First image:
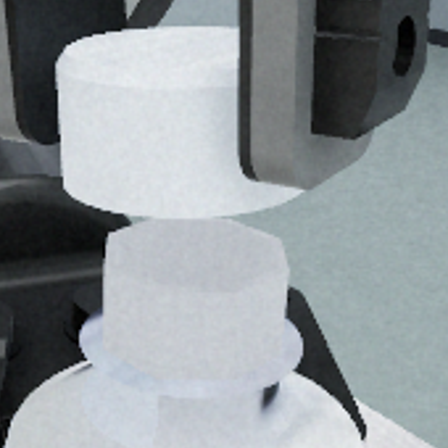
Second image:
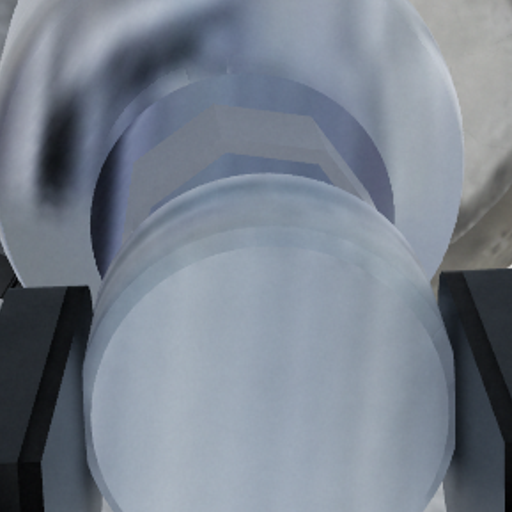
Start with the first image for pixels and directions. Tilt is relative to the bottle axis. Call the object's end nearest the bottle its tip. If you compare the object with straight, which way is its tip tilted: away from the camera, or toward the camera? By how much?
Toward the camera, 2 degrees
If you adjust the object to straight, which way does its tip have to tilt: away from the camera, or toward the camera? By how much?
Away from the camera, 2 degrees
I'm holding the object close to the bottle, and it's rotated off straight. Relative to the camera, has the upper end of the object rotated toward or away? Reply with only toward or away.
away
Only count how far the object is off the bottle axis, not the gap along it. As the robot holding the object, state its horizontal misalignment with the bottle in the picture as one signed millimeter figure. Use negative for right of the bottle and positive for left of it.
+1.7 mm
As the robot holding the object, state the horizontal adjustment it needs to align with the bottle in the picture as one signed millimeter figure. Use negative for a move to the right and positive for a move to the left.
-1.7 mm
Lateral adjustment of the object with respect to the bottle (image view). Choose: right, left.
Right
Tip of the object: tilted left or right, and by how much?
Right by 3°
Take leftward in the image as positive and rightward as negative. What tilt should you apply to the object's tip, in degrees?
3°
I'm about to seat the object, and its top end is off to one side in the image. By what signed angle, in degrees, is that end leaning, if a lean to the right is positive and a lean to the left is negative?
-3°
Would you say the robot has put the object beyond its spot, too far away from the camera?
No
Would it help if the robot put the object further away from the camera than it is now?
Yes
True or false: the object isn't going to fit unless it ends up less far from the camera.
False
